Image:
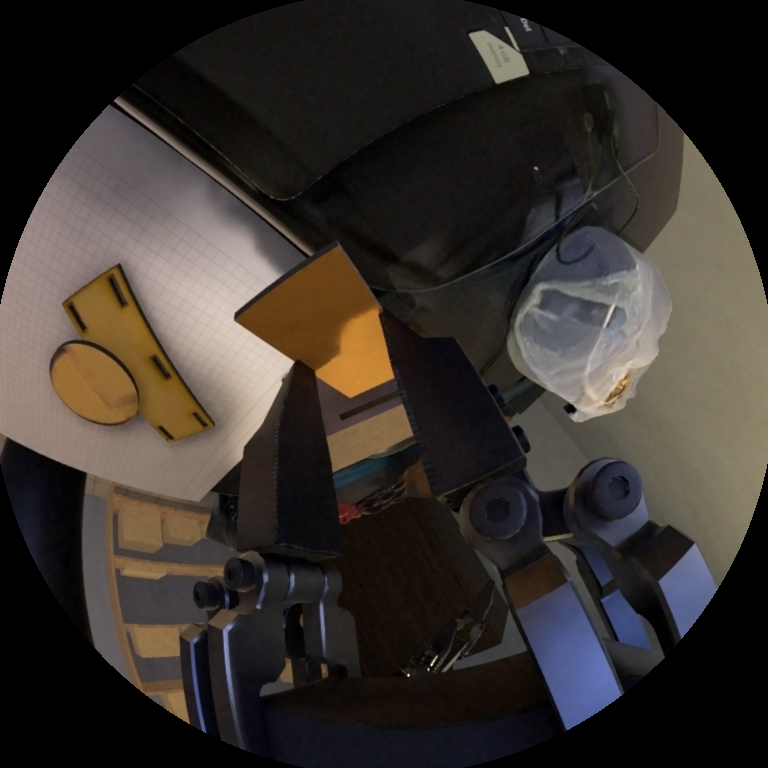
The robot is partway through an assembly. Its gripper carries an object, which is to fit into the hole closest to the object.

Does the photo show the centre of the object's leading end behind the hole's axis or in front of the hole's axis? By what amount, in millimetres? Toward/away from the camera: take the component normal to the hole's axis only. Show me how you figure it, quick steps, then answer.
Leading end at (382, 380), hole at (371, 404)
Gap along the axis ≈ 18.5 mm
Pushed straight in, it lands at (383, 407)
Its miss has a component of 3.5 px toward the viewer
Scale that way ≈ 1.76 px/mm
Offset = 3.5 / 1.76 = 2.0 mm
=> in front, 2.0 mm
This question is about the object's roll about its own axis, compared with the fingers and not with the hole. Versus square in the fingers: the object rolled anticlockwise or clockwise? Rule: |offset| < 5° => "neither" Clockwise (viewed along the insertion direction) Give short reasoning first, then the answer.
Across its leading end, its midline runs from (350, 396) to (416, 364)
Square in the fingers, that would run from (351, 396) to (416, 363)
So it's rolled about 1° clockwise
=> neither
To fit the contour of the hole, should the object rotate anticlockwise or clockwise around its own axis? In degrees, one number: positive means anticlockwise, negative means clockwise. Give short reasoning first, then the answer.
Across its leading end, its midline runs from (350, 396) to (416, 364)
Matched to the hole, that would run from (353, 402) to (412, 357)
So it's rolled about 13° clockwise
=> 13
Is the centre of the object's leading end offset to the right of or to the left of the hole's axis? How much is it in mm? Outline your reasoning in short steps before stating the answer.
Leading end at (382, 380), hole at (371, 404)
Gap along the axis ≈ 18.5 mm
Pushed straight in, it lands at (383, 407)
Its miss has a component of 12.1 px to the right
Scale that way ≈ 2.18 px/mm
Offset = 12.1 / 2.18 = 5.6 mm
=> right, 5.6 mm
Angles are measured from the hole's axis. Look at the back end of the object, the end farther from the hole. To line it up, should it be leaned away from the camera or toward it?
Away
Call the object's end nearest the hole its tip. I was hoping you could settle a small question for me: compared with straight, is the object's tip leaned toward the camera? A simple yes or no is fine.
No
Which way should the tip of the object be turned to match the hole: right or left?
Left
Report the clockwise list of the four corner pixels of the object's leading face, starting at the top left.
(350, 393), (415, 361), (418, 367), (351, 399)
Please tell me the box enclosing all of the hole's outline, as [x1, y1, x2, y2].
[338, 389, 403, 420]
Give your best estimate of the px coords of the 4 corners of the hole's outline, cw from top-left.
(338, 414), (399, 389), (403, 394), (341, 420)
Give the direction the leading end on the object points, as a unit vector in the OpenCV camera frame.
[0.38, 0.37, 0.85]
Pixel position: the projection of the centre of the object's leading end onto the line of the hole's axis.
(369, 377)
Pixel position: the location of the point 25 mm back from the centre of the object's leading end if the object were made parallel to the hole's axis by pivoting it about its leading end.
(381, 331)
